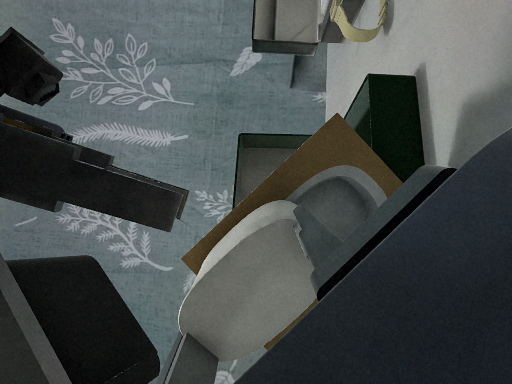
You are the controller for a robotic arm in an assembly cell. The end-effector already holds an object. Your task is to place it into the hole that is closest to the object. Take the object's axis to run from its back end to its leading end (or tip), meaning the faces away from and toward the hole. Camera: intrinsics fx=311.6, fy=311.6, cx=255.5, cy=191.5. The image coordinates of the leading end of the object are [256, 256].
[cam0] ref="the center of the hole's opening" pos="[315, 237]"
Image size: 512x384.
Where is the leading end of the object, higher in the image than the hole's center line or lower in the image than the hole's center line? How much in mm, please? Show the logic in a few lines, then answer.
Leading end at [256, 256], hole at [315, 237]
Gap along the axis ≈ 4.9 mm
Pushed straight in, it lands at [256, 253]
Its miss has a component of 16.5 px toward the bottom of the picture
Scale that way ≈ 1.8 px/mm
Offset = 16.5 / 1.8 = 9.2 mm
Answer: lower, 9.2 mm
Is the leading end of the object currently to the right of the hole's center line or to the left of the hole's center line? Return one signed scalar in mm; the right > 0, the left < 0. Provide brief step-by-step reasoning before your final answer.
Leading end at [256, 256], hole at [315, 237]
Gap along the axis ≈ 4.9 mm
Pushed straight in, it lands at [256, 253]
Its miss has a component of 58.6 px to the left
Scale that way ≈ 1.82 px/mm
Offset = 58.6 / 1.82 = 32.2 mm
Answer: -32.2
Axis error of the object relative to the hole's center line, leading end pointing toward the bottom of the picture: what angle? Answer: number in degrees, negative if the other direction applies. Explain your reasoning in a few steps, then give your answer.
Leading end at [256, 256]
30 mm back along its center line: [254, 279]
If it were straight, that would be at [254, 272]
The difference has a component of 6.9 px toward the bottom of the picture
At about 2.24 px/mm, that's 6.9 / 2.24 = 3.1 mm
Its back end leans asin(3.1 / 30) = 6° that way, so its leading end points toward the top of the picture
Answer: -6
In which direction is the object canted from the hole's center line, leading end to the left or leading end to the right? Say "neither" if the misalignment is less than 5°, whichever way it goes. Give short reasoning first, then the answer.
Leading end at [256, 256]
30 mm back along its center line: [254, 279]
If it were straight, that would be at [254, 272]
The difference has a component of 0.2 px to the left
At about 2.27 px/mm, that's 0.2 / 2.27 = 0.1 mm
Its back end leans asin(0.1 / 30) = 0° that way
Answer: neither
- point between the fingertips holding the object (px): [255, 278]
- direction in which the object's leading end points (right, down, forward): [0.03, -0.15, 0.99]
